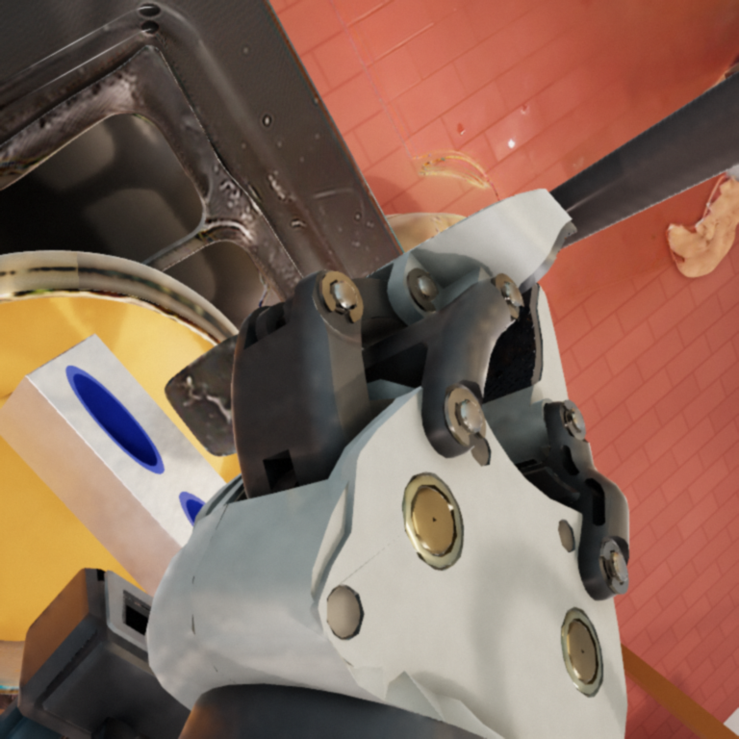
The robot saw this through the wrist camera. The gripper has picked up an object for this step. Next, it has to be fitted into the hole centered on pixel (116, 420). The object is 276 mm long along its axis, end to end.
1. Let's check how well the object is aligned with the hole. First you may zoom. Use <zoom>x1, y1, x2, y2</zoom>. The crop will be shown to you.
<zoom>40, 250, 330, 540</zoom>
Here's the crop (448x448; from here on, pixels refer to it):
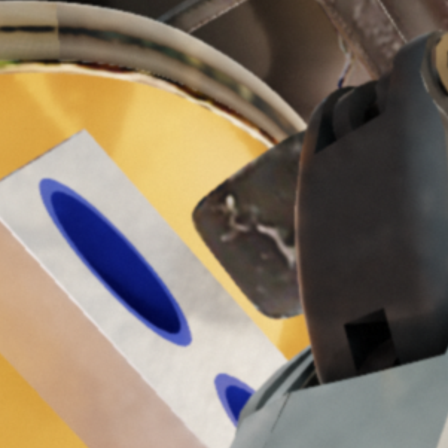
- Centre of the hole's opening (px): (116, 263)
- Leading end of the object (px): (225, 271)
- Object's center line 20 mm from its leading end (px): (273, 244)
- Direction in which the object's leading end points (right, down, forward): [-0.74, 0.37, 0.56]
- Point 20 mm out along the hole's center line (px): (149, 234)
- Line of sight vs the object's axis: 40°
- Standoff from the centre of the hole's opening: 4.7 mm
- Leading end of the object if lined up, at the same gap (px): (124, 256)
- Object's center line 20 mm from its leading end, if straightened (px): (262, 244)
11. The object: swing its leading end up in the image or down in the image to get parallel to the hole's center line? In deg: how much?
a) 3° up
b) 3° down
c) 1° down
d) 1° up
a
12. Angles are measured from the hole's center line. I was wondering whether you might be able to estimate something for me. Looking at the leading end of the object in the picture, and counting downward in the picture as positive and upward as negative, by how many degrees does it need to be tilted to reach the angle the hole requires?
-3°
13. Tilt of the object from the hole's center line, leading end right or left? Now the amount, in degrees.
Left, 9°
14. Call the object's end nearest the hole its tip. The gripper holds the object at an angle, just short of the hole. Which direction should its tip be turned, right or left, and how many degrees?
Right, 9 degrees
